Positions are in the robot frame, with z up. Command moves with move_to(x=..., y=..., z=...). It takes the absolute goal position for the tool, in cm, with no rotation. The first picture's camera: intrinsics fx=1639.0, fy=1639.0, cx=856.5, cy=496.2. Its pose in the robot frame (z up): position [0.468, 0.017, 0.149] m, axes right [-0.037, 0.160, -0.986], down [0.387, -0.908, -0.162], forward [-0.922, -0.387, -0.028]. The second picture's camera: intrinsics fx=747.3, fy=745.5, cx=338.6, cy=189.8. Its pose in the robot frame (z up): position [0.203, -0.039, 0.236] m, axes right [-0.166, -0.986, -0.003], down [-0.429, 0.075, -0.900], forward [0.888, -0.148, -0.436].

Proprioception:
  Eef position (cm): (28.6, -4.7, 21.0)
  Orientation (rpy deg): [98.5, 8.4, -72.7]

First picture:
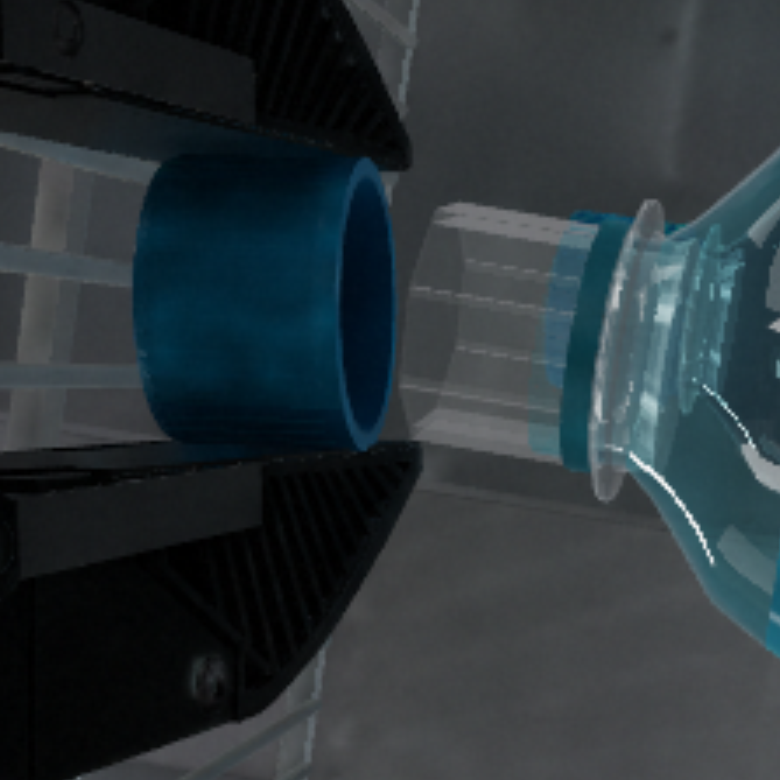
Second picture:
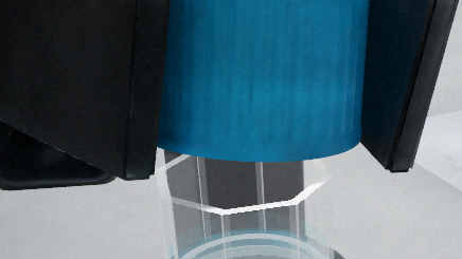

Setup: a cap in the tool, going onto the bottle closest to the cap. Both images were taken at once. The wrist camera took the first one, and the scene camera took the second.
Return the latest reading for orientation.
[98.5, 8.4, -72.7]
